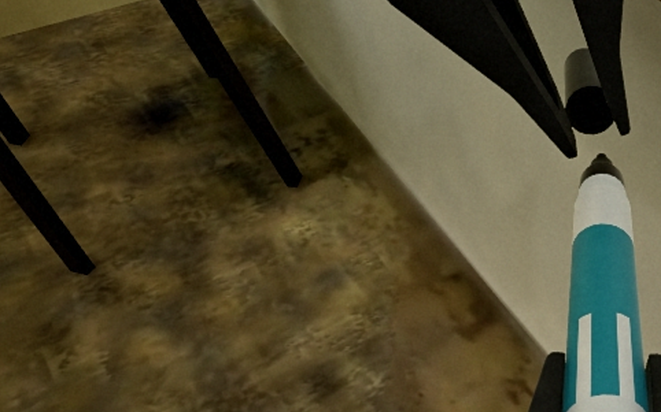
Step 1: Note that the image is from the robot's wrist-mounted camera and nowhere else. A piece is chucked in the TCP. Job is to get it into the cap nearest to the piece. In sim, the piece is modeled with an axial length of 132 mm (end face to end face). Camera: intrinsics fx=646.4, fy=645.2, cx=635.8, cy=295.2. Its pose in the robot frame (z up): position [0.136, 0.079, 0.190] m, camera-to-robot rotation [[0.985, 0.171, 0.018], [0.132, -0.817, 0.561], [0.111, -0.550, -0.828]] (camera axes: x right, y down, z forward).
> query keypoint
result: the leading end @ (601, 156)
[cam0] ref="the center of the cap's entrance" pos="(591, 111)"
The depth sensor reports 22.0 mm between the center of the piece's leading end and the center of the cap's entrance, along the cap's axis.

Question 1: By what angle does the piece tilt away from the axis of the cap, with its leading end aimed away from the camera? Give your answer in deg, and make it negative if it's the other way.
4
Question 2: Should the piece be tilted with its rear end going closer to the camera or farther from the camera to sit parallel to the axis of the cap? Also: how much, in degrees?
farther, 4°
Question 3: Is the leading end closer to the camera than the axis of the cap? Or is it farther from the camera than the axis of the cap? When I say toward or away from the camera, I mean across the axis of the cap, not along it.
farther
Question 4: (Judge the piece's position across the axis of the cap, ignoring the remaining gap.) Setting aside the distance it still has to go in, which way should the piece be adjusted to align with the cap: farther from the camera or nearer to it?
Nearer
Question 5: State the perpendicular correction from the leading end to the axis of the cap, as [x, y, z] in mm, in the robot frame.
[-2.3, 1.1, 5.2]
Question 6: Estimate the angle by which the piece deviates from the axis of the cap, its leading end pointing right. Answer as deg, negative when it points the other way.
4
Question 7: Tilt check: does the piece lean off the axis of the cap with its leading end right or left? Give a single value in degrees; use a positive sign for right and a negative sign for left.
4
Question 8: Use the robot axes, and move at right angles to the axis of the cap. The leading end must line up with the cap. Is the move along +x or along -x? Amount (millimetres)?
-x, 2.3 mm
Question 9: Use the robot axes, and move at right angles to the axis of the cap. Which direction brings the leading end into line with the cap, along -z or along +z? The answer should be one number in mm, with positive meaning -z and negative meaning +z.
-5.2
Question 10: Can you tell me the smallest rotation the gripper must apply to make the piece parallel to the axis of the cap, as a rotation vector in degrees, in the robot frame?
[3, 2, 4]
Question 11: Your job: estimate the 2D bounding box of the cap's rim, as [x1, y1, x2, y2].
[570, 90, 612, 130]
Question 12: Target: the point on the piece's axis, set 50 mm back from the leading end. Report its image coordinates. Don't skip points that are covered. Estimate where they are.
(602, 237)
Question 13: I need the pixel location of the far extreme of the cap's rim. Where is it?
(594, 130)
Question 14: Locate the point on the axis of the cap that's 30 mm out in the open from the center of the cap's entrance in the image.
(597, 152)
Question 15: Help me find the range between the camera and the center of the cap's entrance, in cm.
23.1 cm
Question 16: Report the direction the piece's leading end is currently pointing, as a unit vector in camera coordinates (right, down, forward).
[-0.05, -0.60, 0.80]
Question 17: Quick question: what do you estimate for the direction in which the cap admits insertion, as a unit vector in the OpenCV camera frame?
[-0.12, -0.64, 0.76]
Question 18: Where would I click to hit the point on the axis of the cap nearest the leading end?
(596, 140)
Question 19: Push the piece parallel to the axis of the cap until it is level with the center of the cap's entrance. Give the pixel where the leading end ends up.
(596, 125)
